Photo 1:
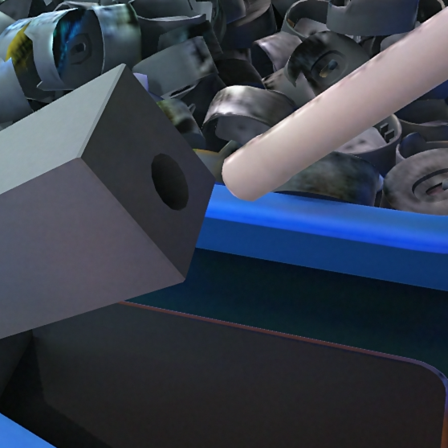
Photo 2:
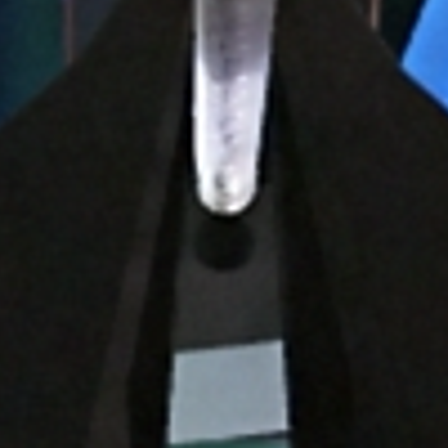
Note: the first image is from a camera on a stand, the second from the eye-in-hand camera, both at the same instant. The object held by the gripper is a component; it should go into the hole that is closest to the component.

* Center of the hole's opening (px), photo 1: [170, 181]
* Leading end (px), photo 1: [235, 182]
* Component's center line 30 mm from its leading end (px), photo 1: [382, 86]
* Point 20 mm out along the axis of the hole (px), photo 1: [266, 142]
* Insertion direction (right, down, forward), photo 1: [-0.70, 0.29, 0.66]
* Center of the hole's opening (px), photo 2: [223, 243]
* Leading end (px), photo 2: [225, 188]
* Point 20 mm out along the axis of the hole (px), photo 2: [226, 188]
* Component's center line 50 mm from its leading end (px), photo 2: [232, 71]
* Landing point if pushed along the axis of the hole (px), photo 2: [223, 218]
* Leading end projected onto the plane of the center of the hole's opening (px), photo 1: [183, 202]
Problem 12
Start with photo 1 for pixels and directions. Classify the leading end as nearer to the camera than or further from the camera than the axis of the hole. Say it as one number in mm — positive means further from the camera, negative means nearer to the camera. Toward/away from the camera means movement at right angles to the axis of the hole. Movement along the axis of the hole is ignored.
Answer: 2
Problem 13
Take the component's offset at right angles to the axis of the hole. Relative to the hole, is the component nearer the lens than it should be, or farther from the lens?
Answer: Farther
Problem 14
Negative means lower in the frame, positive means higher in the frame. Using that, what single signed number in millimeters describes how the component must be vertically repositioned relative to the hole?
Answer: +4 mm
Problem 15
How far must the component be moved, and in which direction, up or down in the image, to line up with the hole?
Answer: 4 mm up
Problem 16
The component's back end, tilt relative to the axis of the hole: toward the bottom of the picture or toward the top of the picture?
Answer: Up
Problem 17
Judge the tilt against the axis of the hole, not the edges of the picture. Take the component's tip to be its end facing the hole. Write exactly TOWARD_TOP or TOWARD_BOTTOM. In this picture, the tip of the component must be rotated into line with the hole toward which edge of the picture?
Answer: TOWARD_TOP
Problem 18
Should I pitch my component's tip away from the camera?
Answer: No.
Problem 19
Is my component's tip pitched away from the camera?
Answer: Yes.
